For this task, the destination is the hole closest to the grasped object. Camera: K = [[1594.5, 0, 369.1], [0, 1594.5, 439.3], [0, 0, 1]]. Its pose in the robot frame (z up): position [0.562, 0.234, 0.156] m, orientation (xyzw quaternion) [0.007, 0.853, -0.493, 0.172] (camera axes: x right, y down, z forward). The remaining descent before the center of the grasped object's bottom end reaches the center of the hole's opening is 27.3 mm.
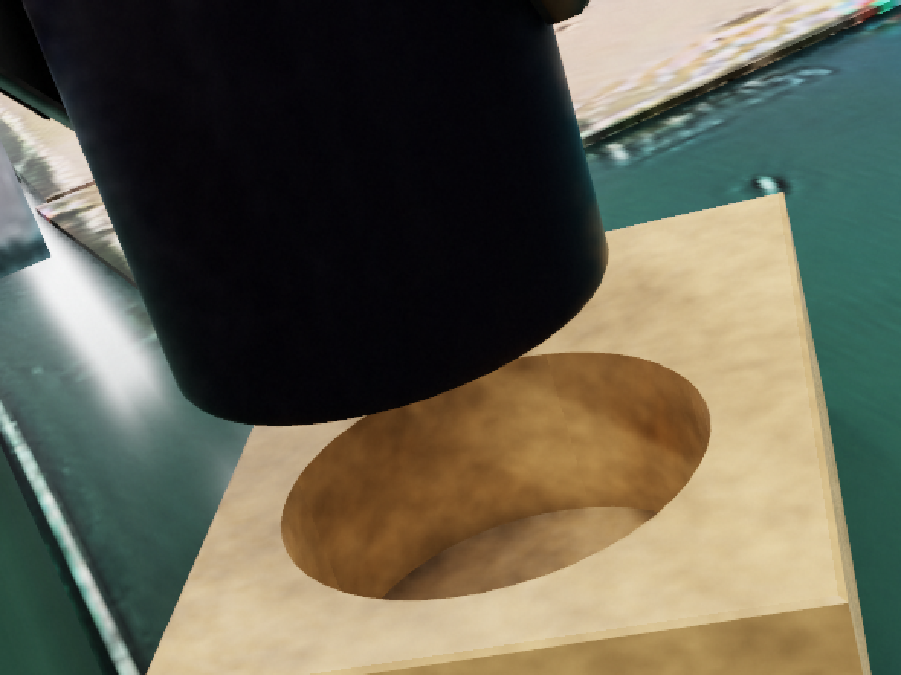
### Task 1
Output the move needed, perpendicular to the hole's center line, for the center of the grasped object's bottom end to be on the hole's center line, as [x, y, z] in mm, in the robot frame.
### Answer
[-6.5, -0.9, 0.0]
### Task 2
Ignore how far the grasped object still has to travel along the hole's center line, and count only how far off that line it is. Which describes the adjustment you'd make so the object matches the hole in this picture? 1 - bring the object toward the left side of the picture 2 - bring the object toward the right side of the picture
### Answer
2
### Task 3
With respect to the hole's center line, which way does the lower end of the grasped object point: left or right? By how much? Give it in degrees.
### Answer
1 degree left
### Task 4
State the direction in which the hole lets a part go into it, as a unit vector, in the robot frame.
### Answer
[0.00, 0.00, -1.00]
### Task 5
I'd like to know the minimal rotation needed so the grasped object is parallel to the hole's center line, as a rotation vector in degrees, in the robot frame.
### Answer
[0, 0, 0]
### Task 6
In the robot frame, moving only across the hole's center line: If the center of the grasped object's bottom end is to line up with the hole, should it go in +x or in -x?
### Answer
-x
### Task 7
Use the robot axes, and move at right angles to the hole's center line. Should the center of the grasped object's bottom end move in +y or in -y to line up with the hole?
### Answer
-y
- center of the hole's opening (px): [489, 464]
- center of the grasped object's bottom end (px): [389, 308]
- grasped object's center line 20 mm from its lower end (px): [345, 173]
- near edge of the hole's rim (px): [531, 580]
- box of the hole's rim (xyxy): [281, 352, 710, 600]
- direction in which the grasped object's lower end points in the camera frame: [0.29, 0.84, 0.45]
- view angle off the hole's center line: 61 degrees
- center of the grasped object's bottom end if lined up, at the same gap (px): [435, 295]
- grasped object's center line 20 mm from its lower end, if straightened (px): [343, 173]
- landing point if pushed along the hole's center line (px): [445, 475]
